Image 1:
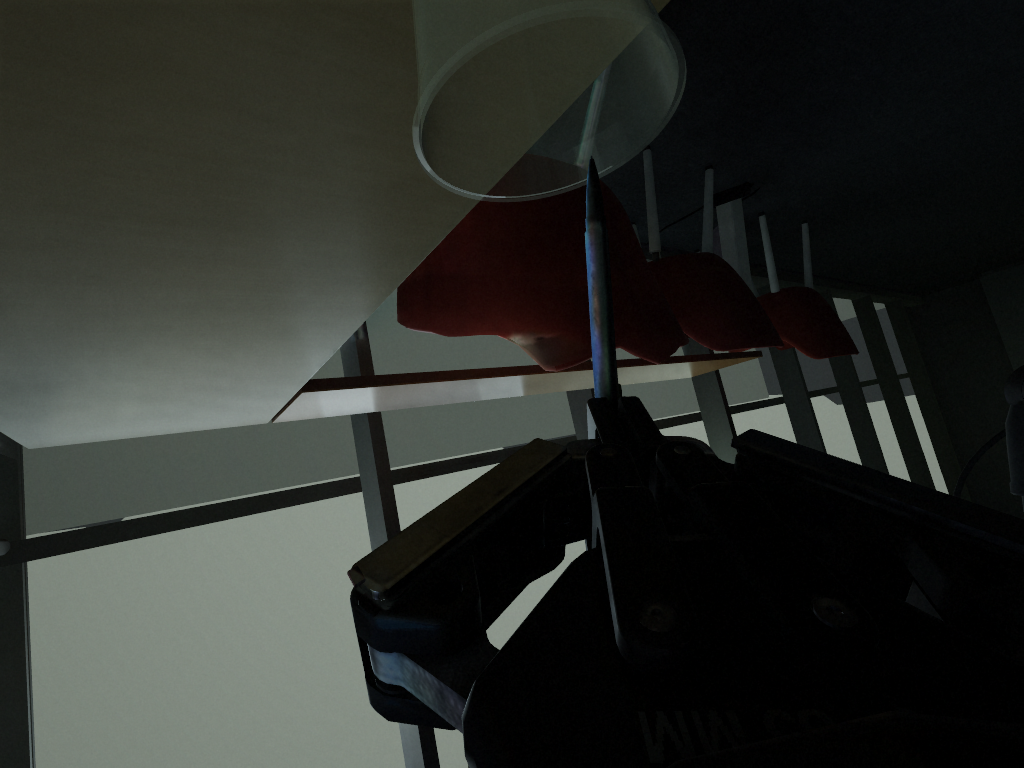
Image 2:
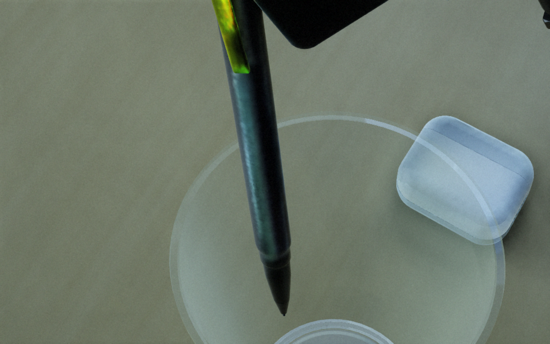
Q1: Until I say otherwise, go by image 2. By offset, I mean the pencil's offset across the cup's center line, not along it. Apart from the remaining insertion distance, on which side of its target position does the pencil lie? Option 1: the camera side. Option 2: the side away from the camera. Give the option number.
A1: 1

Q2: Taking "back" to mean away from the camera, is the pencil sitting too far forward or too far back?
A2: too far forward

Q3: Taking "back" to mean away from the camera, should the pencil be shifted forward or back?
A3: back

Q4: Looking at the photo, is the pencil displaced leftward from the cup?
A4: Yes

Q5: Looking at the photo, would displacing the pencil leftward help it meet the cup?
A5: No

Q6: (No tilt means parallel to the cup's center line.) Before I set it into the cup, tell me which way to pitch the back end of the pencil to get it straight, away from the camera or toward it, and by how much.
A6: Toward the camera by 9°

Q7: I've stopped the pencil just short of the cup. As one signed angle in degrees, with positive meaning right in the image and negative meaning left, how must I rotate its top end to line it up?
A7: 4°

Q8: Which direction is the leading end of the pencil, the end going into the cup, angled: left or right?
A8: right
